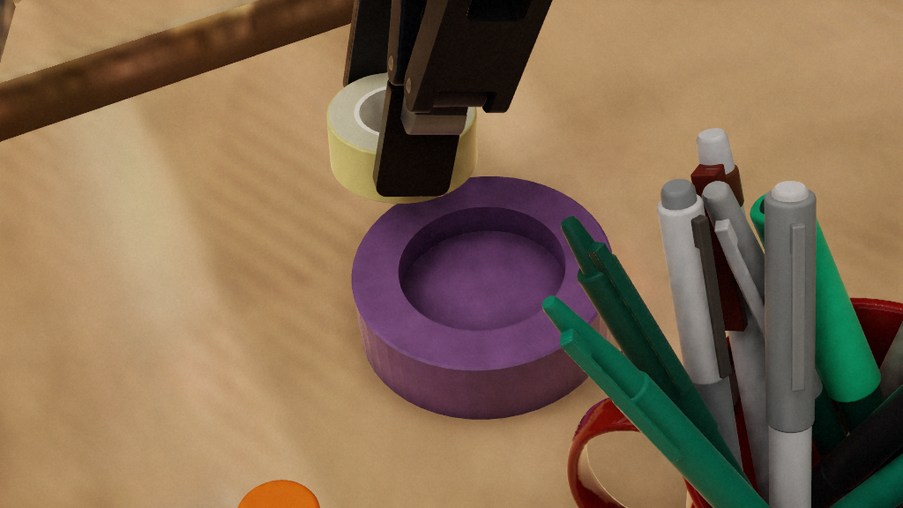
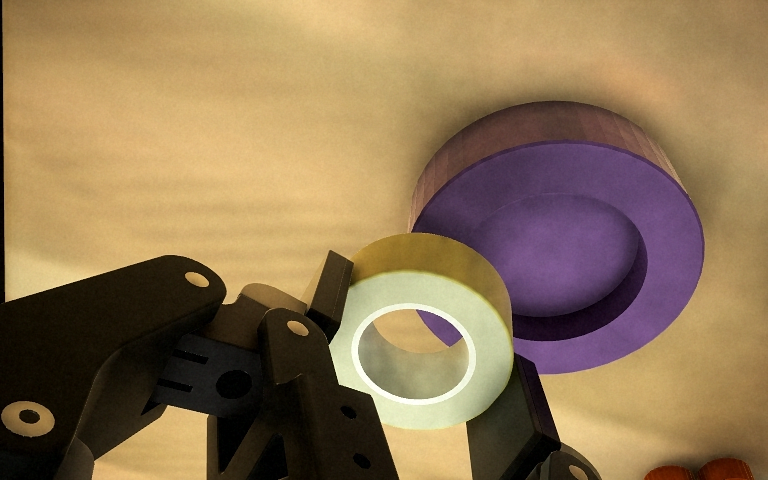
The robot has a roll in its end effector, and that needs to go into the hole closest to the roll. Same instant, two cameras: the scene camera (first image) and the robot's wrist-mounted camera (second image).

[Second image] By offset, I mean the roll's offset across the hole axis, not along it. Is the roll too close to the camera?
Yes.

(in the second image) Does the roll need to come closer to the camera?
No.

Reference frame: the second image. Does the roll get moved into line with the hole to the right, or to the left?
right

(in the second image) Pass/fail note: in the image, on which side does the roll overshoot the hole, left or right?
Left

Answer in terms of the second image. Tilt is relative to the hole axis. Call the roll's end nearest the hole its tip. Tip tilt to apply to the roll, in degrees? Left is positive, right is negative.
+2°

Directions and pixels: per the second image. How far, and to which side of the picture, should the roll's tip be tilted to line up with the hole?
2° to the left

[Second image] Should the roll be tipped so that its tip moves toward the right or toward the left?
Its tip should move toward the left.

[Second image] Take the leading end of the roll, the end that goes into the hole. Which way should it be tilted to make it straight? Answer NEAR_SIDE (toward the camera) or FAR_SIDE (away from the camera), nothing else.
NEAR_SIDE
